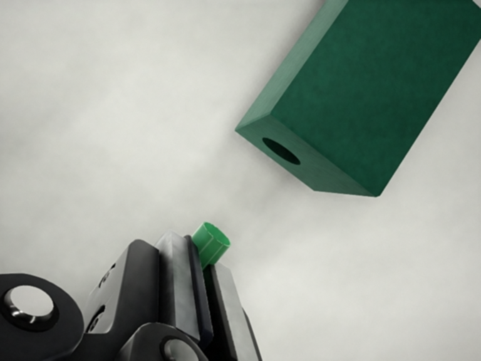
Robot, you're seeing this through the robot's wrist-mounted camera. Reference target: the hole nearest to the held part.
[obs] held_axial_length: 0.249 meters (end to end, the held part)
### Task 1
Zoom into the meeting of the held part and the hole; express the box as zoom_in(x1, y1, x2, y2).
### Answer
zoom_in(170, 100, 330, 260)
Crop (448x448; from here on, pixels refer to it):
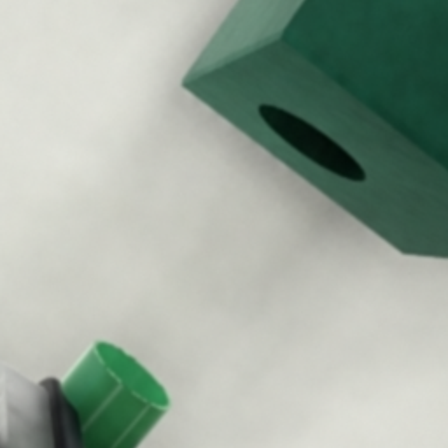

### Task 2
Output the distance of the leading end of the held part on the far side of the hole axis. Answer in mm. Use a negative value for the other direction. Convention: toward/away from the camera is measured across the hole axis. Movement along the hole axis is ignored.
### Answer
2

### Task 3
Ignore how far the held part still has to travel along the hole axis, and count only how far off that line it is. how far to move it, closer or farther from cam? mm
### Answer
closer, 2 mm
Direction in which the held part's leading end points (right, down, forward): [0.64, -0.75, -0.14]
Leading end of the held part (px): (132, 374)
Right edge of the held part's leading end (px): (171, 407)
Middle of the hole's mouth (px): (311, 143)

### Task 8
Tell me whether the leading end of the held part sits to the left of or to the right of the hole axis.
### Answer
Left

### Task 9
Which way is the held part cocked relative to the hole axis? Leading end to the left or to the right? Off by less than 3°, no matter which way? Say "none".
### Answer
Right

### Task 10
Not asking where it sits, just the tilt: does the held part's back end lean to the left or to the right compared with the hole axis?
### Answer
Left
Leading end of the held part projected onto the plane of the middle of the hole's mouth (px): (294, 139)
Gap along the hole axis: 23 mm

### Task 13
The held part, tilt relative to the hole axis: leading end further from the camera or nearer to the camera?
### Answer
Nearer

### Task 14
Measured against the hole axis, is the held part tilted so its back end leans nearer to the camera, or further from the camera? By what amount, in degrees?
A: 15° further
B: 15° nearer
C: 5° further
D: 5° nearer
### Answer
A
